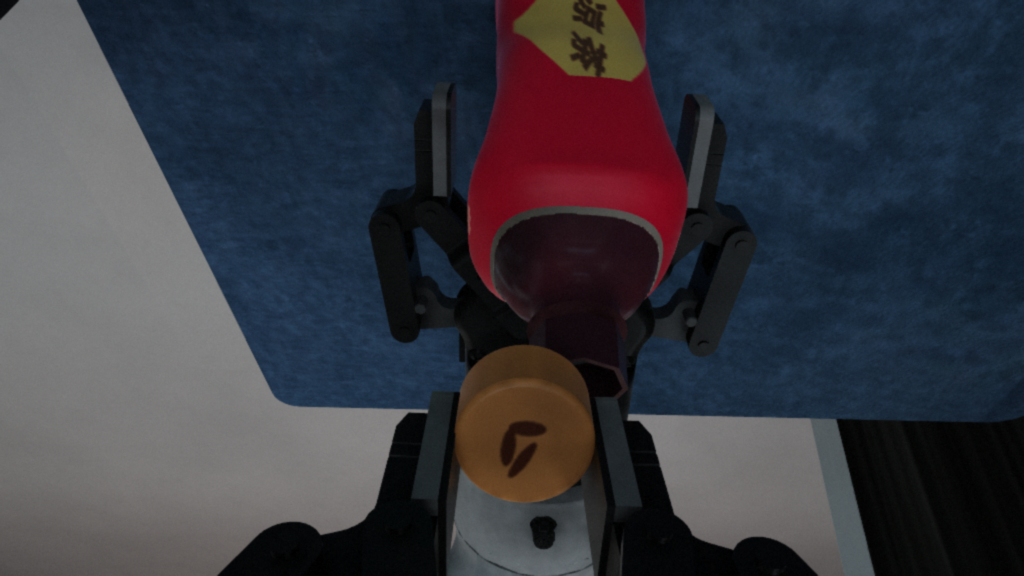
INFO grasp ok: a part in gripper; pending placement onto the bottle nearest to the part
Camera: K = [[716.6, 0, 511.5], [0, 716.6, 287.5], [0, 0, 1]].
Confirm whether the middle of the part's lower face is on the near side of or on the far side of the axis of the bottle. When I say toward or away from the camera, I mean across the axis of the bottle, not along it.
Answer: Near side

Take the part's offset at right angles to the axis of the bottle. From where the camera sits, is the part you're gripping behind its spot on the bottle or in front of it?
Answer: In front

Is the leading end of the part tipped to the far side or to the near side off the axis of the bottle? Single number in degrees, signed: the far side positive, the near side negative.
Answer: +30

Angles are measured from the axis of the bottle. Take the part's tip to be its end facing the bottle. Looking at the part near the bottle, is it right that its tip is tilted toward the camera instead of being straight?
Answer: No

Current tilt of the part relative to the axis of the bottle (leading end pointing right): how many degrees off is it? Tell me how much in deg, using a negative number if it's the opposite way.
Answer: -2

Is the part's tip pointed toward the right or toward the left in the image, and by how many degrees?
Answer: Toward the left, 2°

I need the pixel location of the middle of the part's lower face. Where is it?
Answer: [523, 404]

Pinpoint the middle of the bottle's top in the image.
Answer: [578, 386]

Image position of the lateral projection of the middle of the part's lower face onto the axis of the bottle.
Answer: [579, 424]

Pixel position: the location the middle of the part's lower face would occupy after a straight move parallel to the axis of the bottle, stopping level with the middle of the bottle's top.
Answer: [525, 366]
